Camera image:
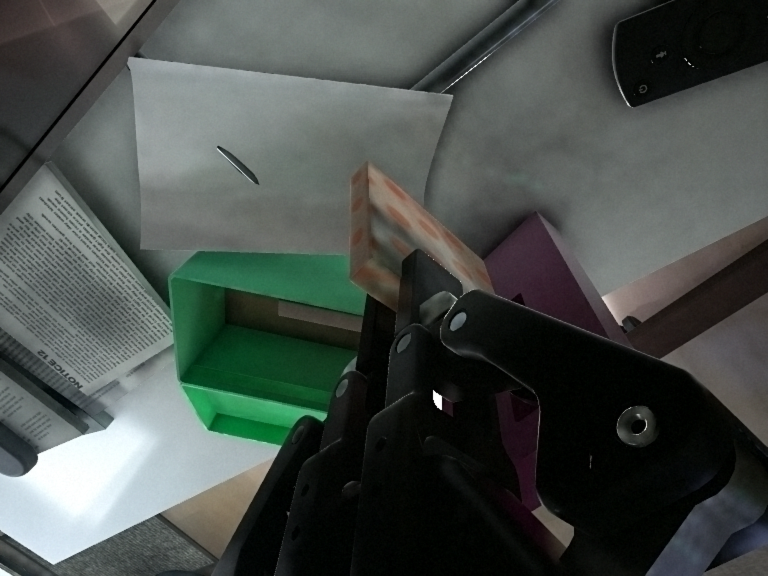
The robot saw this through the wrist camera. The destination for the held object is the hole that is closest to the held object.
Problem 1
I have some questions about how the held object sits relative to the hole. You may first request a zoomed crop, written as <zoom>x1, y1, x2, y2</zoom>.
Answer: <zoom>290, 110, 700, 520</zoom>
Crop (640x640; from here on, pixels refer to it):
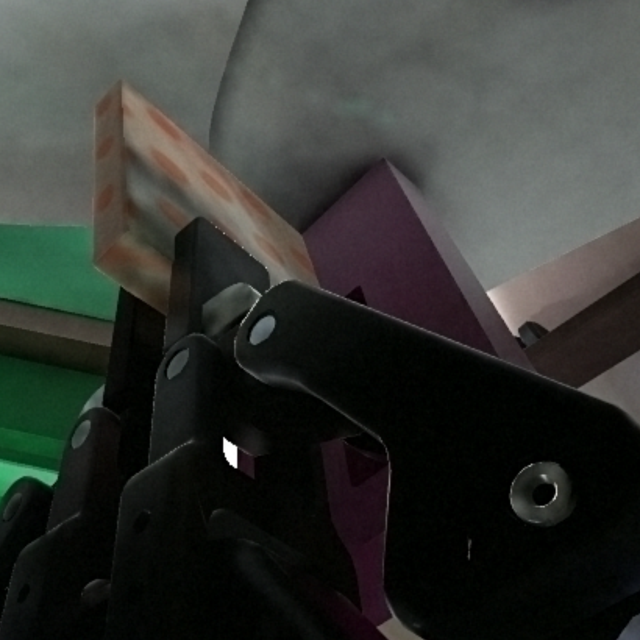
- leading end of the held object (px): [313, 322]
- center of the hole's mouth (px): [356, 371]
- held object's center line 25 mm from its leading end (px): [250, 277]
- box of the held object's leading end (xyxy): [274, 234, 365, 433]
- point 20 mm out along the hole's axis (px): [300, 326]
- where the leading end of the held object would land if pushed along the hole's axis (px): [343, 347]

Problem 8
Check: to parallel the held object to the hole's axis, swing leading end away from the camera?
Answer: no

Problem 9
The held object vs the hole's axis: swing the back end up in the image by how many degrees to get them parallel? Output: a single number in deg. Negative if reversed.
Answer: 3

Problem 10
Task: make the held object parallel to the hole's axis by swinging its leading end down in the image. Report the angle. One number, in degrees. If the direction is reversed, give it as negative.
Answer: 3

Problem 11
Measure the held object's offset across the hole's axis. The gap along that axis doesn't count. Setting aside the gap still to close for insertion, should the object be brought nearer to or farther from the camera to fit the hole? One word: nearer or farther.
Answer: nearer

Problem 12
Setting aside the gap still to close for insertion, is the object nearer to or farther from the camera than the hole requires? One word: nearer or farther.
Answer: farther

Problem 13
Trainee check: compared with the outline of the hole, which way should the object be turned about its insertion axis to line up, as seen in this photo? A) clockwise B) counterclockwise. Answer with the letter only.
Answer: B
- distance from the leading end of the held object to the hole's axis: 14 mm
